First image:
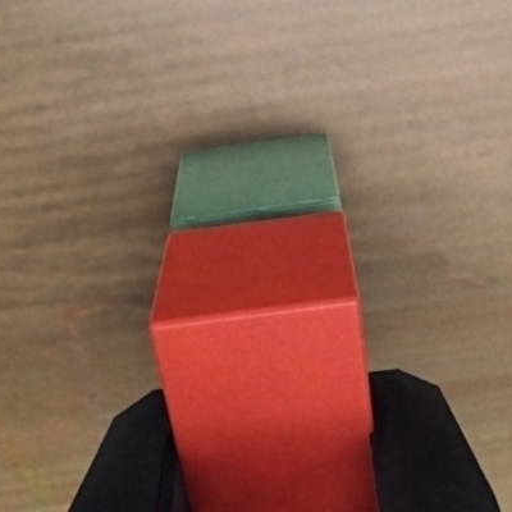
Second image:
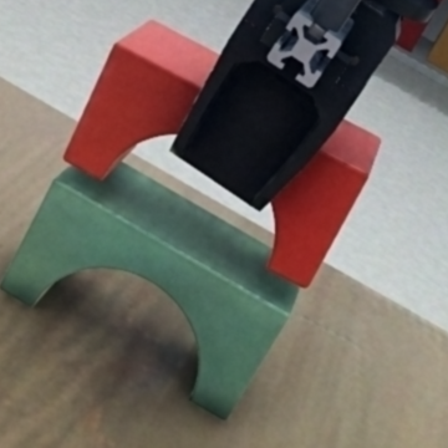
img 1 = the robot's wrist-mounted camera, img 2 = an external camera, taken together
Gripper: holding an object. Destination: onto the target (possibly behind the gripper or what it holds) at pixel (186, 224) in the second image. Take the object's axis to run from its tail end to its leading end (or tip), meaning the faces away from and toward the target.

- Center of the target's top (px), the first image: (278, 348)
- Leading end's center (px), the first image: (278, 366)
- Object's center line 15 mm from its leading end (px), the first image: (280, 418)
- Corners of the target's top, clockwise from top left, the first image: (166, 219), (342, 195), (373, 457), (224, 477)
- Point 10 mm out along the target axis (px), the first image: (280, 381)
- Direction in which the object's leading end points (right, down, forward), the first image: [-0.05, -0.42, 0.91]
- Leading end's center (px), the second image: (197, 204)
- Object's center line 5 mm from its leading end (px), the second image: (206, 186)
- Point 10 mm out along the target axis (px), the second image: (206, 188)
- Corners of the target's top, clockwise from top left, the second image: (51, 177), (91, 142), (310, 268), (291, 316)
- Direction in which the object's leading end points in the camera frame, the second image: [-0.41, 0.85, 0.34]
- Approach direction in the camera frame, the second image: [-0.45, 0.83, 0.33]
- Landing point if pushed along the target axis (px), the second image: (186, 224)
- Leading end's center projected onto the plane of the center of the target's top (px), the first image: (278, 348)
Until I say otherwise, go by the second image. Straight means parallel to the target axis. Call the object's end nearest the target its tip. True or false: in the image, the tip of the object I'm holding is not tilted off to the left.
True
